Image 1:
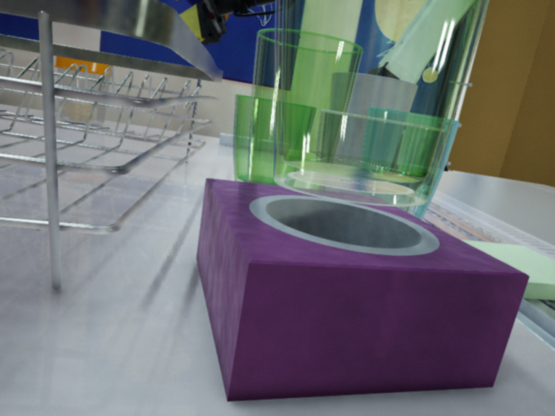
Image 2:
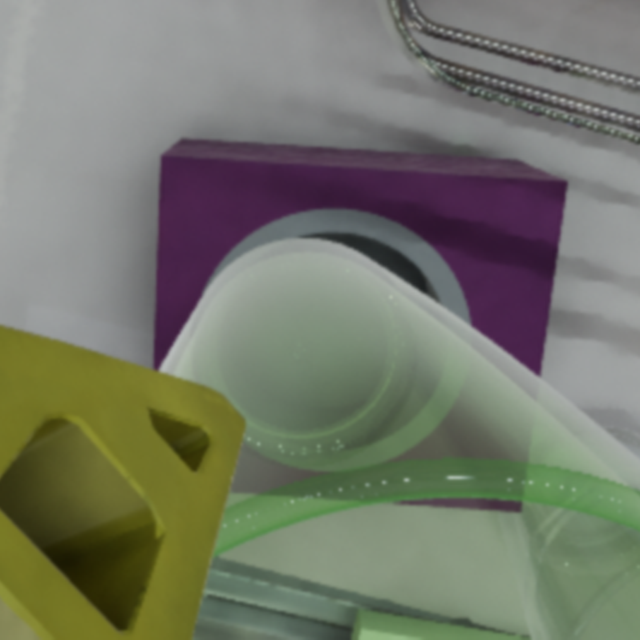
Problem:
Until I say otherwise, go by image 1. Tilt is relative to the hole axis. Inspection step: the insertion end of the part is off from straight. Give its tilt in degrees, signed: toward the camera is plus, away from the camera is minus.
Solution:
2°

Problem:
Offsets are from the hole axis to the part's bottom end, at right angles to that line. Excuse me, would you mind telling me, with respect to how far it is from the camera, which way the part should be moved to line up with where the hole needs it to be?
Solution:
Farther from the camera

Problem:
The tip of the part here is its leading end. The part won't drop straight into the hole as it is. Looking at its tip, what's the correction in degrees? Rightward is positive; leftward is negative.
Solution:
-3°

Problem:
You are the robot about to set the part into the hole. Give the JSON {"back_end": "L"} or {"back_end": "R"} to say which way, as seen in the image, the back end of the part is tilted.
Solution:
{"back_end": "L"}
